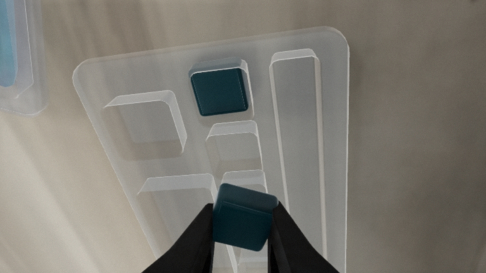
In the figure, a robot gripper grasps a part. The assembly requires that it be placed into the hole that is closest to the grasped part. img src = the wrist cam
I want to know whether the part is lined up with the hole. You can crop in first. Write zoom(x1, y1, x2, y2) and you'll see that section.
zoom(160, 120, 300, 260)
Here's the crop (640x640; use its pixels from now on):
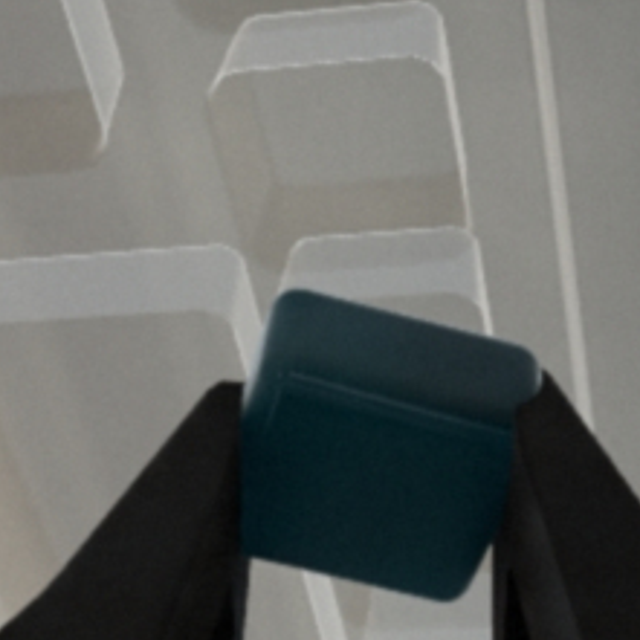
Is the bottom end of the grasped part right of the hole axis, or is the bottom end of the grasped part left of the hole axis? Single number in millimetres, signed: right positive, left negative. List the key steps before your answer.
Leading end at (377, 399), hole at (341, 170)
Gap along the axis ≈ 28.5 mm
Pushed straight in, it lands at (401, 176)
Its miss has a component of 60.9 px right
Scale that way ≈ 10.76 px/mm
Offset = 60.9 / 10.76 = 5.7 mm
Final answer: 5.7
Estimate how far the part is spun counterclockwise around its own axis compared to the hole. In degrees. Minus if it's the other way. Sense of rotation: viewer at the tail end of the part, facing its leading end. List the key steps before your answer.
Across its leading end, its midline runs from (249, 367) to (502, 430)
Matched to the hole, that would run from (249, 408) to (508, 390)
So it's rolled about 25° clockwise
Final answer: -25
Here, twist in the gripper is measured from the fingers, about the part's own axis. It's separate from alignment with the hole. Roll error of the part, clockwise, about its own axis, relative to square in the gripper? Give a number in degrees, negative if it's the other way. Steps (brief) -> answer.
Across its leading end, its midline runs from (249, 367) to (502, 430)
Square in the fingers, that would run from (246, 390) to (509, 408)
So it's rolled about 14° clockwise
Final answer: 14
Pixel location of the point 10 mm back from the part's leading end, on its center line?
(368, 501)
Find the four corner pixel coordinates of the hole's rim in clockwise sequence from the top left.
(197, 77), (443, 54), (475, 258), (249, 273)
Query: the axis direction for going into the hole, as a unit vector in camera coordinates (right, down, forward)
[0.08, -0.54, 0.84]
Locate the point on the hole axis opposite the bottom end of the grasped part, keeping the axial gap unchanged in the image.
(303, 392)
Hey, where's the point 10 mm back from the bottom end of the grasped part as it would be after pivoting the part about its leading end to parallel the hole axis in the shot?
(366, 501)
